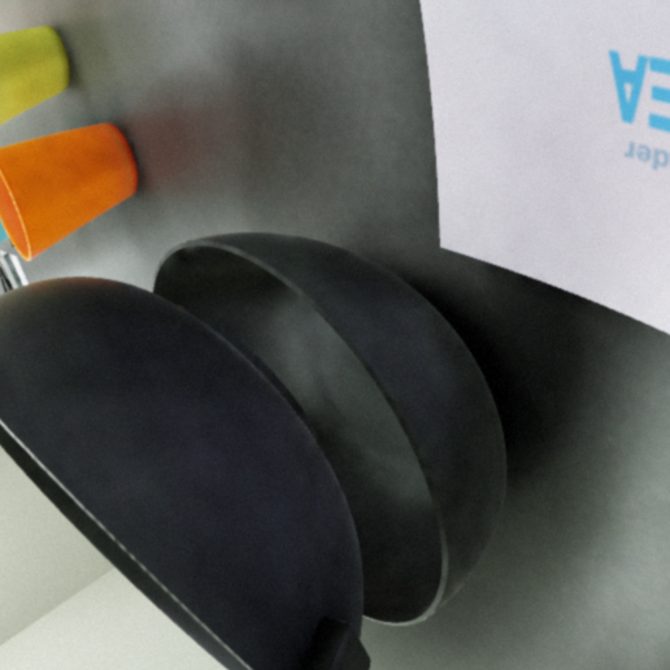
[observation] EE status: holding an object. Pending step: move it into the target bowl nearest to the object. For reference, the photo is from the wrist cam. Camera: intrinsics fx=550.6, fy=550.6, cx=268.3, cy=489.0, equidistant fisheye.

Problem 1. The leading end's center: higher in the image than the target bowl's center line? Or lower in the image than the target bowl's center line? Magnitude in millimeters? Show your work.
Leading end at x=224, y=409, target bowl at x=276, y=450
Gap along the axis ≈ 14.6 mm
Pushed straight in, it lands at x=257, y=389
Its miss has a component of 61.1 px toward the top of the picture
Scale that way ≈ 2.69 px/mm
Offset = 61.1 / 2.69 = 22.7 mm
So: Higher, 22.7 mm
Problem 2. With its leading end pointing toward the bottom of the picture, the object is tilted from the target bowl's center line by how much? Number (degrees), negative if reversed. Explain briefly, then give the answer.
Leading end at x=224, y=409
50 mm back along its center line: x=122, y=511
If it were straight, that would be at x=101, y=485
The difference has a component of 32.3 px toward the bottom of the picture
At about 3.06 px/mm, that's 32.3 / 3.06 = 10.6 mm
Its tail end leans asin(10.6 / 50) = 12° that way, so its leading end points toward the top of the picture
So: -12
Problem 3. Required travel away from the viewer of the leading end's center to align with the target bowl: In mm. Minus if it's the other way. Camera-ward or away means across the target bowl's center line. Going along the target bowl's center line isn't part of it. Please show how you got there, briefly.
Leading end at x=224, y=409, target bowl at x=276, y=450
Gap along the axis ≈ 14.6 mm
Pushed straight in, it lands at x=257, y=389
Its miss has a component of 16.1 px toward the viewer
Scale that way ≈ 1.04 px/mm
Offset = 16.1 / 1.04 = 15.5 mm
So: 15.5
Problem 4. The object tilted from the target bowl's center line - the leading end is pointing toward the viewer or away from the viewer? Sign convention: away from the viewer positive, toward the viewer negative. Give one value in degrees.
1
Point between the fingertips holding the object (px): x=329, y=635
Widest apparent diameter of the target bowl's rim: 434 px
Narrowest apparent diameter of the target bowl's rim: 180 px
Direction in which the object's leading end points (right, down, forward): [0.64, -0.70, 0.32]
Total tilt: 12°
